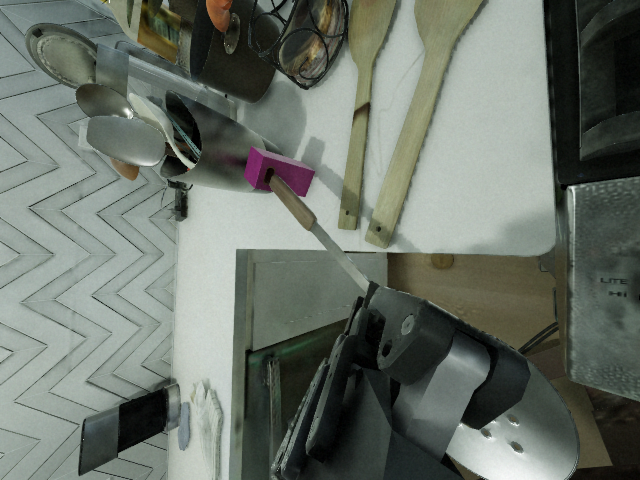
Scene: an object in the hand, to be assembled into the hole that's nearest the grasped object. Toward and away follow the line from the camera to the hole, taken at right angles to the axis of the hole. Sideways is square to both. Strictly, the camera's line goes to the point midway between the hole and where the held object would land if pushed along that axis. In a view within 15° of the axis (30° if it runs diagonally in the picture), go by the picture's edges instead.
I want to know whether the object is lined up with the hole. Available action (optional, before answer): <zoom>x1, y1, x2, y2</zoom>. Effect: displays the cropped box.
<zoom>240, 130, 340, 230</zoom>
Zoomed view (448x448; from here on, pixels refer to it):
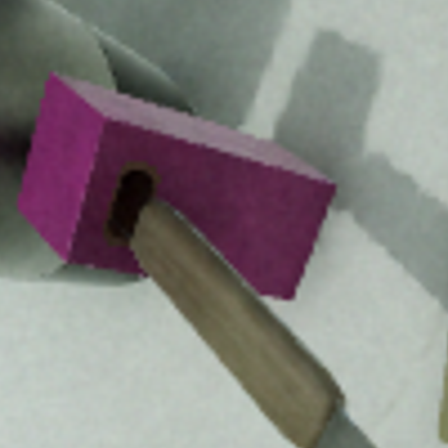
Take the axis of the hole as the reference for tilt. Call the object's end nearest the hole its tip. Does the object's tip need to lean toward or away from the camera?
It needs to lean away from the camera.
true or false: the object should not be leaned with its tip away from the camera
false
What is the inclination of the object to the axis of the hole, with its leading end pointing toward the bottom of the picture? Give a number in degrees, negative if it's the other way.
-3
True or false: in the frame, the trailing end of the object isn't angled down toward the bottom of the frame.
False
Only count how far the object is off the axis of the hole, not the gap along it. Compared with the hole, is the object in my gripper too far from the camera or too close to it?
It's too far from the camera.
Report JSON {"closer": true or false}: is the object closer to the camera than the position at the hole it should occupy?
{"closer": false}
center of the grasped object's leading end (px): [146, 223]
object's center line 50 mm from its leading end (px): [231, 317]
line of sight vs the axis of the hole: 32 degrees
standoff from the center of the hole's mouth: 4 mm
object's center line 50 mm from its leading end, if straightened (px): [230, 301]
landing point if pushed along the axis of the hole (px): [140, 217]
